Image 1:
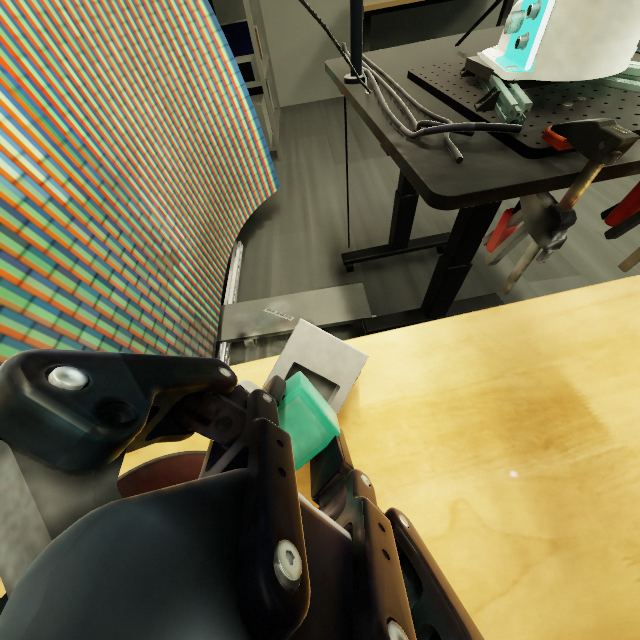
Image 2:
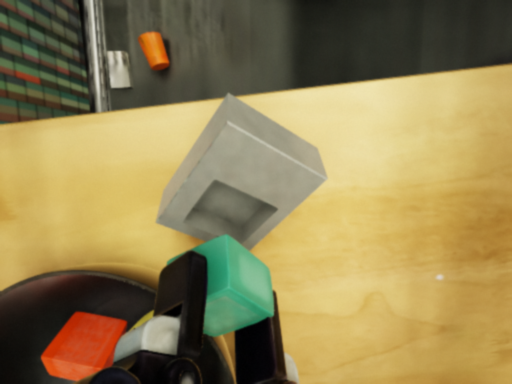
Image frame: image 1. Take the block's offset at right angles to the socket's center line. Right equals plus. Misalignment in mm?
-4.4 mm
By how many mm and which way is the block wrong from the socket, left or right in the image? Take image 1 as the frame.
4.4 mm left
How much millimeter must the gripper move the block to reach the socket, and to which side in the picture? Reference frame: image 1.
4.4 mm to the right
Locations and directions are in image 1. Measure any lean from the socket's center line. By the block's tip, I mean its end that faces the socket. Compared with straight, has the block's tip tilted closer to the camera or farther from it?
Closer to the camera.
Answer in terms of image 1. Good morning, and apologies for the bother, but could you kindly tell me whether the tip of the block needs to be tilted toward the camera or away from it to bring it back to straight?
Away
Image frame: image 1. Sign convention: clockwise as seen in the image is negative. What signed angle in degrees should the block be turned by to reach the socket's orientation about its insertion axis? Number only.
23
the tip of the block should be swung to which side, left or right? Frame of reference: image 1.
right
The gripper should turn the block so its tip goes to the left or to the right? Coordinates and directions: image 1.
So the tip goes to the right.
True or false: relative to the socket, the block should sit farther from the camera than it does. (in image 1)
True
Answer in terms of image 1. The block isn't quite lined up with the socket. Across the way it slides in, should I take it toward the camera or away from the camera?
away
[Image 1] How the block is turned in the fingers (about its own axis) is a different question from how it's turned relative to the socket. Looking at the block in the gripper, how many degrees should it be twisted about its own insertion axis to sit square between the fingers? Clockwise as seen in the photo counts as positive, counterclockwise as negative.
-10°
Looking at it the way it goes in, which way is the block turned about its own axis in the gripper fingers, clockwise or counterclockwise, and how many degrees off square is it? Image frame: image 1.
10° clockwise
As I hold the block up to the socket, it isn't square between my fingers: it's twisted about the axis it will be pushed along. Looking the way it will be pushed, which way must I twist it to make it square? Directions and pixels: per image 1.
Counterclockwise
